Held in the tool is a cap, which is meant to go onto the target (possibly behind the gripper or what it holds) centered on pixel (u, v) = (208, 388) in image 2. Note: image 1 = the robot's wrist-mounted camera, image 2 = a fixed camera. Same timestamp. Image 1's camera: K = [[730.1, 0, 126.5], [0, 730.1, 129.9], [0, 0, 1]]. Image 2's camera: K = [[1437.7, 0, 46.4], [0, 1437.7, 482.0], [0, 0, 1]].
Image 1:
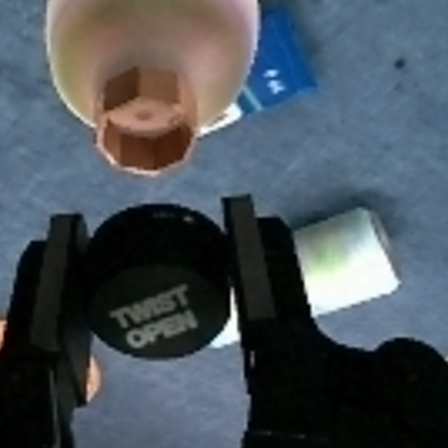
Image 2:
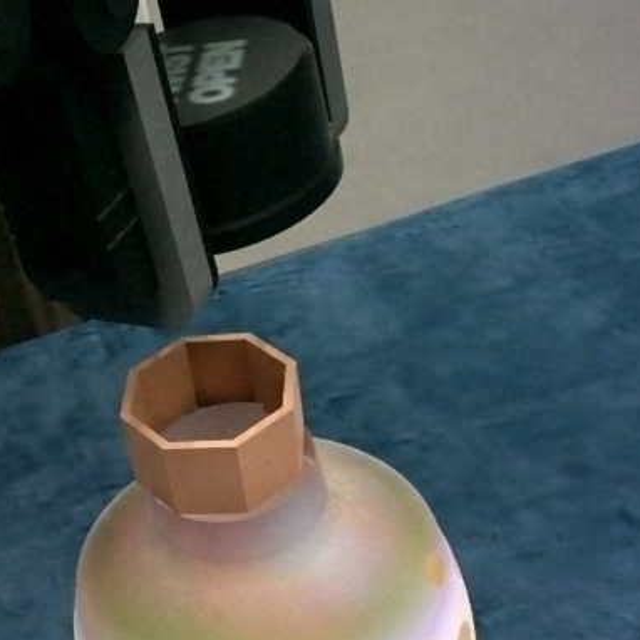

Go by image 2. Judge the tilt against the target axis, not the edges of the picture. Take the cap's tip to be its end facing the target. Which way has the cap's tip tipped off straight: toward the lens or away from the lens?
Toward the lens, by 4°.
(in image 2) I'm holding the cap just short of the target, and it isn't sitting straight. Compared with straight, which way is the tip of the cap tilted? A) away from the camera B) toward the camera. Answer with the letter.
B
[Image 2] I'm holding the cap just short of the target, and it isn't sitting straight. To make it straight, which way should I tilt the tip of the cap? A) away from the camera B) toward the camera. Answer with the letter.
A
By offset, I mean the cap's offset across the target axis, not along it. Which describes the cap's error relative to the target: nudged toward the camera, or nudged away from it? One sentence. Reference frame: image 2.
It's nudged toward the camera.
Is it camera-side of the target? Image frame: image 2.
Yes.
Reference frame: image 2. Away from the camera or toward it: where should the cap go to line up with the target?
Away from it
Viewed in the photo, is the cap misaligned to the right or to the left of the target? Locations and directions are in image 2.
Right
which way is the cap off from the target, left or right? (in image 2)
right
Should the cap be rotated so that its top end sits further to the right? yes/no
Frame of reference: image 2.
yes
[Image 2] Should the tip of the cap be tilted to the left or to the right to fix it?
The tip should be tilted to the left.
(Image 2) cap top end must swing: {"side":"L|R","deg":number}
{"side":"R","deg":5}
